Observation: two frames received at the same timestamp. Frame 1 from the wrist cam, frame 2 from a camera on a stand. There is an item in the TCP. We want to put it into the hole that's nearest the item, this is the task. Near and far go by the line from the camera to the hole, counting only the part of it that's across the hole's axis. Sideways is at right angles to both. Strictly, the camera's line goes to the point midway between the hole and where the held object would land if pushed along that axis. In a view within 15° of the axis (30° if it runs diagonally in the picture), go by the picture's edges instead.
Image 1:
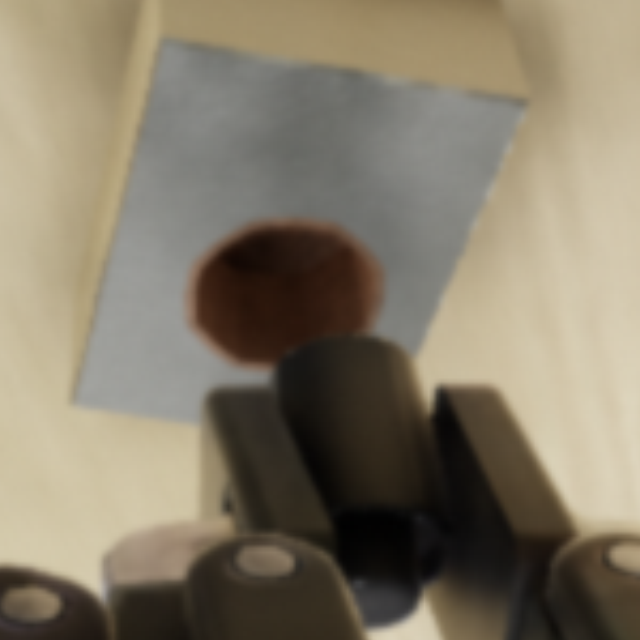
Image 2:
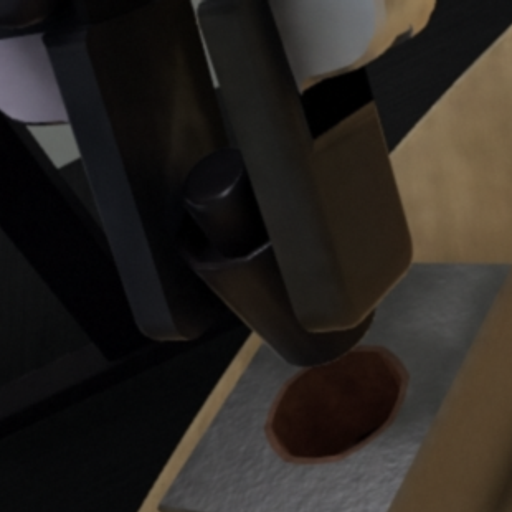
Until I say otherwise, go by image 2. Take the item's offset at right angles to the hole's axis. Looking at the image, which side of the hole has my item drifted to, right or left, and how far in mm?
Right, 5 mm
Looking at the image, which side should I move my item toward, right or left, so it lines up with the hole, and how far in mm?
Left, 5 mm
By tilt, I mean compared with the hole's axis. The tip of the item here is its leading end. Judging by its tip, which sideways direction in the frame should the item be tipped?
Left
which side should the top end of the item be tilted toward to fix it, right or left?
right
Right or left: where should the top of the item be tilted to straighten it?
right
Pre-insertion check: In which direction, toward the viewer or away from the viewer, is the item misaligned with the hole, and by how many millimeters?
Toward the viewer, 2 mm
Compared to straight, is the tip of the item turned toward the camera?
No
